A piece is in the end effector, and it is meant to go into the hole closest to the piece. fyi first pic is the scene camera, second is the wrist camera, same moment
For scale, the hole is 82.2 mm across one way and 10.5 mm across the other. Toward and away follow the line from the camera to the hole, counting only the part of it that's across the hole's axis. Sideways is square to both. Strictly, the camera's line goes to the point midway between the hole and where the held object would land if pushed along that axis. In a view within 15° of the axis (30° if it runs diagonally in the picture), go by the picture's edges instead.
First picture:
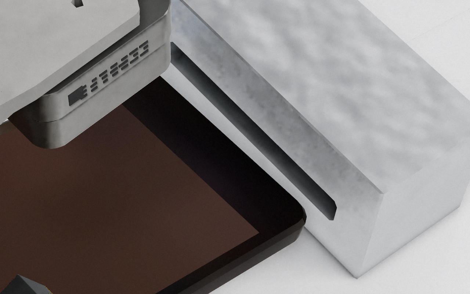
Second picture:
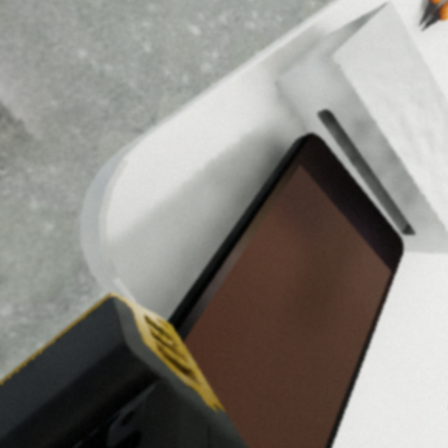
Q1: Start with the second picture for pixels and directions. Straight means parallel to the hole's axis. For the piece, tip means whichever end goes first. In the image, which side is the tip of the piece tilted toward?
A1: Left

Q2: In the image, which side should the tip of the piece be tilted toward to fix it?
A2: Right

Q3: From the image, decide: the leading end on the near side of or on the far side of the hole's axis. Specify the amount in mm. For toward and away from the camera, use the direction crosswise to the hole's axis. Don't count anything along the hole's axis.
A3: 0.3 mm to the near side

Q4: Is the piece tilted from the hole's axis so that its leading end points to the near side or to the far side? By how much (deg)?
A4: 10.2° to the far side

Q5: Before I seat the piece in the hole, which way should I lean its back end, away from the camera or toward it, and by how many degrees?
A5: Away from the camera, by 10.2 degrees.
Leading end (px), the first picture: [224, 143]
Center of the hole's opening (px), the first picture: [249, 128]
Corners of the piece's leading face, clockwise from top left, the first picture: [150, 62], [310, 207], [301, 227], [144, 82]
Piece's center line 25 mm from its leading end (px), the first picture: [169, 172]
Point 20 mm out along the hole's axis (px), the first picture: [201, 158]
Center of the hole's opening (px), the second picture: [369, 177]
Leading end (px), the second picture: [358, 191]
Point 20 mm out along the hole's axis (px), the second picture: [347, 205]
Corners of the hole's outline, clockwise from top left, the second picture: [315, 112], [328, 108], [417, 235], [402, 235]
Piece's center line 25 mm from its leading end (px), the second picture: [339, 228]
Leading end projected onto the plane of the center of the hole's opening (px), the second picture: [369, 177]
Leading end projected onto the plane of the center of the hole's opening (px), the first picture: [249, 128]

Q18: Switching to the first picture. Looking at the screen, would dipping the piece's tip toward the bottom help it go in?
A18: No

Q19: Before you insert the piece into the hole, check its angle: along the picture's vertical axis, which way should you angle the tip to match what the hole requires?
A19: Up
